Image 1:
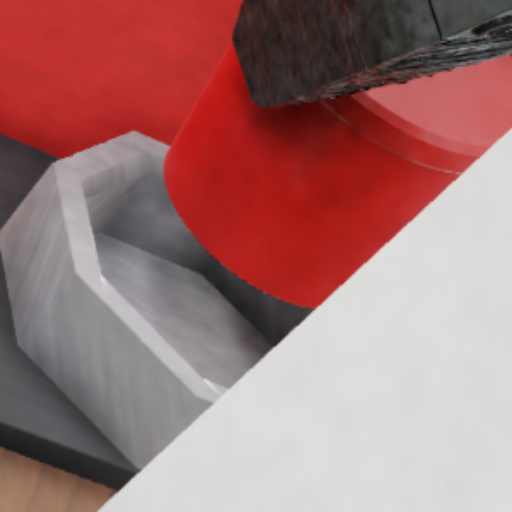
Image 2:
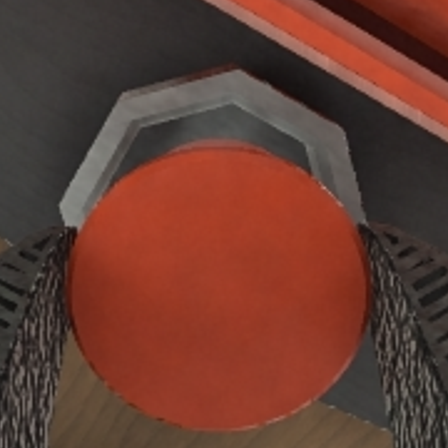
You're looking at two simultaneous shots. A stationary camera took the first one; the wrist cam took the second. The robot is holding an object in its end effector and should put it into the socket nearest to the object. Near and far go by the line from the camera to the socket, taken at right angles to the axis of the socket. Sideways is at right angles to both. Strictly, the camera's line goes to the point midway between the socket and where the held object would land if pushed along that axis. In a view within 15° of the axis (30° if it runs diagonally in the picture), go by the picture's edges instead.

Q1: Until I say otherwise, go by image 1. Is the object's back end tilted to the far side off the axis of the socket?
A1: no

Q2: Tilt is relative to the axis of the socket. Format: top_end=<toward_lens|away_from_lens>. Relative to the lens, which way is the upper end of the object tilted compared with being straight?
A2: top_end=toward_lens

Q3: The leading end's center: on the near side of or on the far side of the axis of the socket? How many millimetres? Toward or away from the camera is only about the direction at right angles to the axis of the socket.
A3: 1 mm to the far side

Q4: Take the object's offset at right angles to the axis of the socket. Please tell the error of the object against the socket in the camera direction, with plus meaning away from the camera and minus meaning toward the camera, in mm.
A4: +1 mm

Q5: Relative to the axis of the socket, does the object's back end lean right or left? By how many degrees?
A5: 1° left
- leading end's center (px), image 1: (265, 221)
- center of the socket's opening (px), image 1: (231, 284)
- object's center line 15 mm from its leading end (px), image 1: (326, 142)
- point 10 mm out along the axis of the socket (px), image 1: (273, 233)
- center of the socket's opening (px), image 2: (216, 225)
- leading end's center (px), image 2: (218, 230)
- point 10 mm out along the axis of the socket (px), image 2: (219, 241)
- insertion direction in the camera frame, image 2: [-0.06, -0.02, 1.00]
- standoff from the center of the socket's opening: 10 mm
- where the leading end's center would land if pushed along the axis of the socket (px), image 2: (215, 215)
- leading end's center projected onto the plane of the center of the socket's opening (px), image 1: (222, 273)
